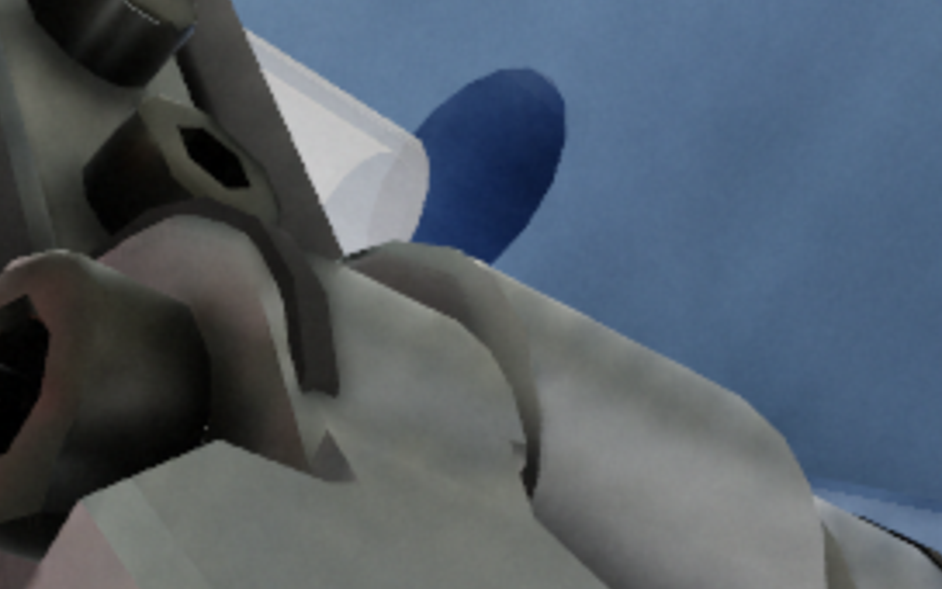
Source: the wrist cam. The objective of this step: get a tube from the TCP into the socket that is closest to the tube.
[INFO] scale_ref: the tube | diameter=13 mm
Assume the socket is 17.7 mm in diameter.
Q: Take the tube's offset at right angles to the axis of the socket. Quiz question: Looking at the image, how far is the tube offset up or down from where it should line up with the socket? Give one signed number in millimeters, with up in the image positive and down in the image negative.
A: -6.1 mm

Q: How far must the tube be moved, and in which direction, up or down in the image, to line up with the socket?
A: 6.1 mm up

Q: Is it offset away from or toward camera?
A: Toward

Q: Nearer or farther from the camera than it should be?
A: nearer

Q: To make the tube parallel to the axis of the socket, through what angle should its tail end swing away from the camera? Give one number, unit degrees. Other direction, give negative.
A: -1

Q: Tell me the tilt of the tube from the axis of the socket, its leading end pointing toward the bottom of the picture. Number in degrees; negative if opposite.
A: -4

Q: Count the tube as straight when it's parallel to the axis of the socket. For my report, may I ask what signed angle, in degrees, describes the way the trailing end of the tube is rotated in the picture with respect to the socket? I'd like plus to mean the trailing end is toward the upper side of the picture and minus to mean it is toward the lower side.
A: -4°
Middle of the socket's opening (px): (462, 180)
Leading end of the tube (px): (357, 222)
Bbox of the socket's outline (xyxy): [367, 68, 565, 298]
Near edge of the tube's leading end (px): (400, 257)
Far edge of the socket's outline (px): (405, 142)
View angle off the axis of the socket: 58 degrees
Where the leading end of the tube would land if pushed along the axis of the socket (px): (436, 279)
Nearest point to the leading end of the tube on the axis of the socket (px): (386, 124)
